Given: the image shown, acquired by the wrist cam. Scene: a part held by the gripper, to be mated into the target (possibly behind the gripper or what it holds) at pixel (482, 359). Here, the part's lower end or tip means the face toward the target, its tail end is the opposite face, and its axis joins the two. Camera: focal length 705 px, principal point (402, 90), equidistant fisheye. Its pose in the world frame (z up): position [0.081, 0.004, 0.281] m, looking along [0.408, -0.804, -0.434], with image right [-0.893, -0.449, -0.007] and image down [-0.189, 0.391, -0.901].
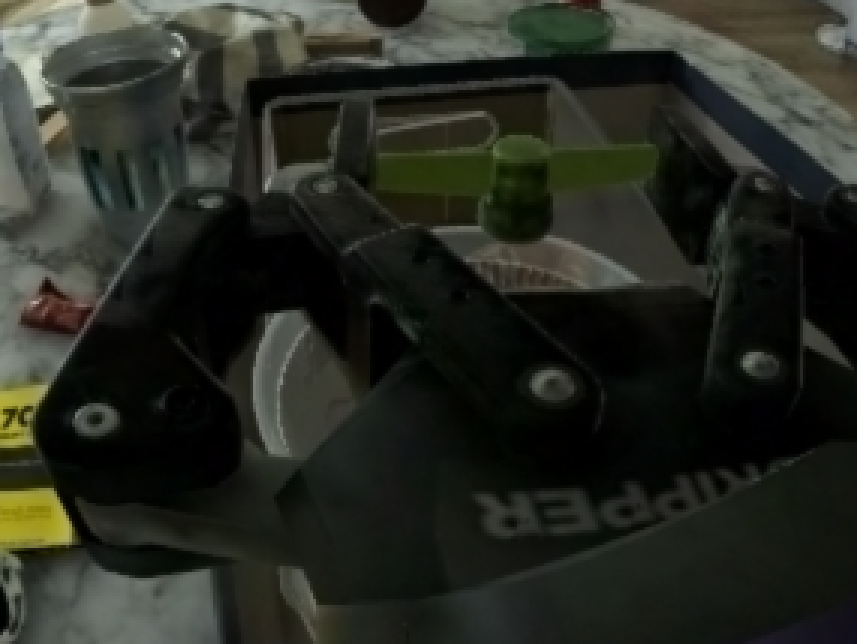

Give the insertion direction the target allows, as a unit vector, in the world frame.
[0.00, 0.00, -1.00]
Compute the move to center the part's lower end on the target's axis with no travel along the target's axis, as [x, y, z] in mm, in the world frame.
[1.3, 12.5, 0.0]
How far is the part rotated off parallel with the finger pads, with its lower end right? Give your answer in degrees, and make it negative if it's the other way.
3
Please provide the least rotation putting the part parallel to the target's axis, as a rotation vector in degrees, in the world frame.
[1, 0, 0]
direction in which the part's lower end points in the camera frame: [0.01, 0.90, 0.44]
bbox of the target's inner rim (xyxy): [265, 230, 693, 551]
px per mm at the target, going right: 3.9
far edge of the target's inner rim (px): (496, 231)
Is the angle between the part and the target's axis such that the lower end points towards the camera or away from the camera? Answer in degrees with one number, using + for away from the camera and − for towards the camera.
1
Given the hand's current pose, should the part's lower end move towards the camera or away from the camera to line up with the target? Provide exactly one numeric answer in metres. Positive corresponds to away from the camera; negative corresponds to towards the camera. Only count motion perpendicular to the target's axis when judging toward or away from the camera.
-0.0116
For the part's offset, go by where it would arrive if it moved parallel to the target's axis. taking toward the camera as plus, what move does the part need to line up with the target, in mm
+11.6 mm
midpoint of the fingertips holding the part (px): (510, 128)
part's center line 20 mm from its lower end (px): (521, 154)
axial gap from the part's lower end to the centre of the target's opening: 0.0346 m
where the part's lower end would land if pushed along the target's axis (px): (504, 329)
